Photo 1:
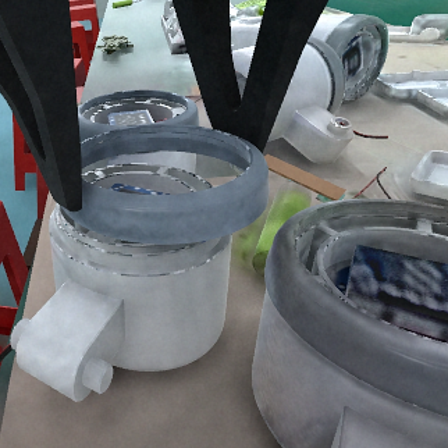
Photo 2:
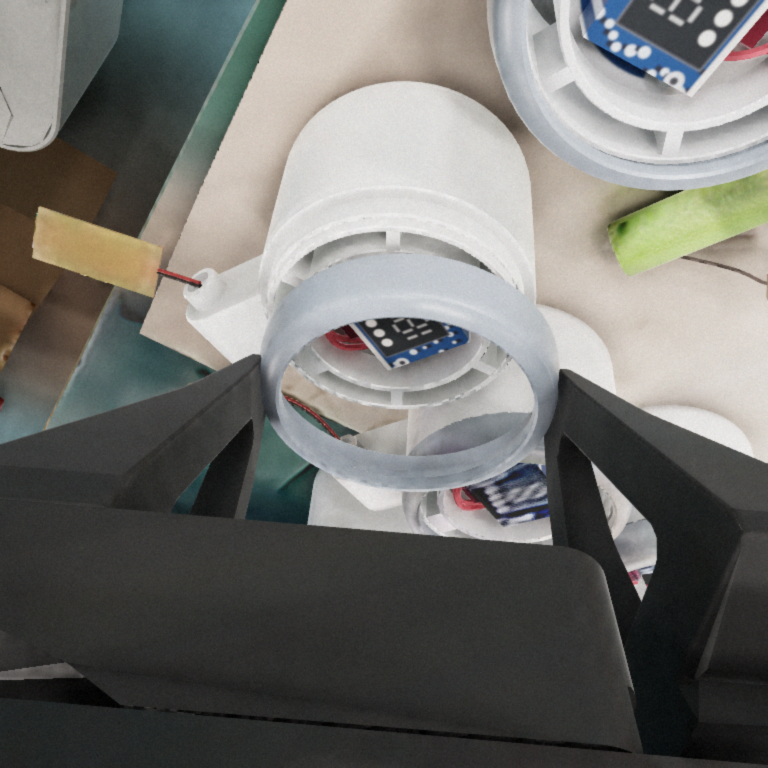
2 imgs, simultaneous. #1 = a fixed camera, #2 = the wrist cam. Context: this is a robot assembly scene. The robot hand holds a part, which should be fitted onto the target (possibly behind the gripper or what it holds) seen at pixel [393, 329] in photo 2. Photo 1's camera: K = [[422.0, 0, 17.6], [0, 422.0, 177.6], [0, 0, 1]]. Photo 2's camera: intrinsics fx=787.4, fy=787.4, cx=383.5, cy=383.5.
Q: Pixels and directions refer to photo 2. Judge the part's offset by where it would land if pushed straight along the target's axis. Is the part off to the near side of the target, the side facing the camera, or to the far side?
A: far
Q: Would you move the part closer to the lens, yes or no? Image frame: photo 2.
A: Yes
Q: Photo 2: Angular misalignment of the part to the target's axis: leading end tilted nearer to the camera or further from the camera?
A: Further
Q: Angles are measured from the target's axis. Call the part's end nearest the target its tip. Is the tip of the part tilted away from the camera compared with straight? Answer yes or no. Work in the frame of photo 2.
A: yes
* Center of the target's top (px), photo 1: (134, 197)
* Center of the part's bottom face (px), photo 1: (155, 188)
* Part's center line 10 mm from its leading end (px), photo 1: (155, 158)
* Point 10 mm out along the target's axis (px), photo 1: (134, 170)
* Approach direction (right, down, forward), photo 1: [0.14, 0.88, 0.45]
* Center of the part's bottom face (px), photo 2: (408, 370)
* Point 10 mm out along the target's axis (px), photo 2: (389, 365)
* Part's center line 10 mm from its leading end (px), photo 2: (405, 407)
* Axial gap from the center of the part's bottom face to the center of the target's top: 5.3 mm
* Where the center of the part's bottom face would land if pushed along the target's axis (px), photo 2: (410, 351)
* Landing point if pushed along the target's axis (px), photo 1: (155, 202)
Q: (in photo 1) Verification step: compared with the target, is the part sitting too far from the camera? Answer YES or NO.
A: NO
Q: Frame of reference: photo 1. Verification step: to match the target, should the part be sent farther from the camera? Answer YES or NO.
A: YES
